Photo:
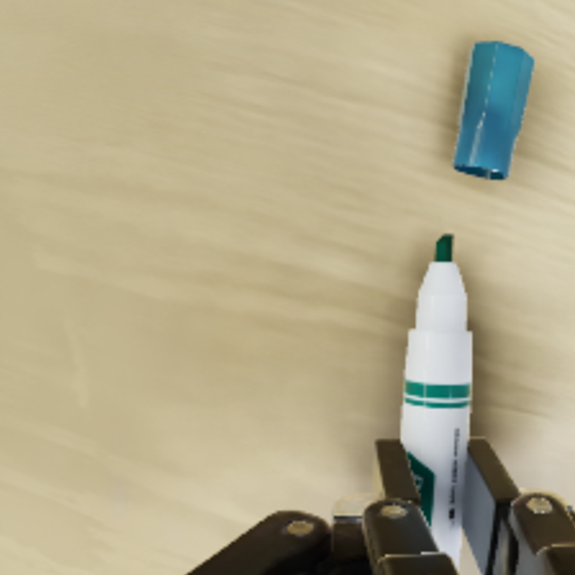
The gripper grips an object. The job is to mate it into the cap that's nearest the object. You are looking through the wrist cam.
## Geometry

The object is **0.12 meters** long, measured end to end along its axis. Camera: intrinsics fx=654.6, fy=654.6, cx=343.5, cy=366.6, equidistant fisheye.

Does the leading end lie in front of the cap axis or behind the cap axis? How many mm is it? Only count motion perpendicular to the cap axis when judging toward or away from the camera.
Can't tell exactly from this view: somewhere between 11 mm in front and 4 mm behind. I'd look again from closer, or from another side.
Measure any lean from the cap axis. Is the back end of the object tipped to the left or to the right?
right
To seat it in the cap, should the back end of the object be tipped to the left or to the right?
left
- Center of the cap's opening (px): (480, 172)
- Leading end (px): (446, 233)
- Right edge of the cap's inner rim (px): (505, 178)
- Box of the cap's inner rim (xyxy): [454, 165, 505, 179]
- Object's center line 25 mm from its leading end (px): (442, 332)
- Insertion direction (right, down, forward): [0.20, -0.97, -0.14]
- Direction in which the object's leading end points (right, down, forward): [0.04, -0.99, -0.12]
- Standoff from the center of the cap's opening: 17 mm
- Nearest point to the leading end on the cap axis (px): (467, 237)
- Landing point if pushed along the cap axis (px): (459, 168)
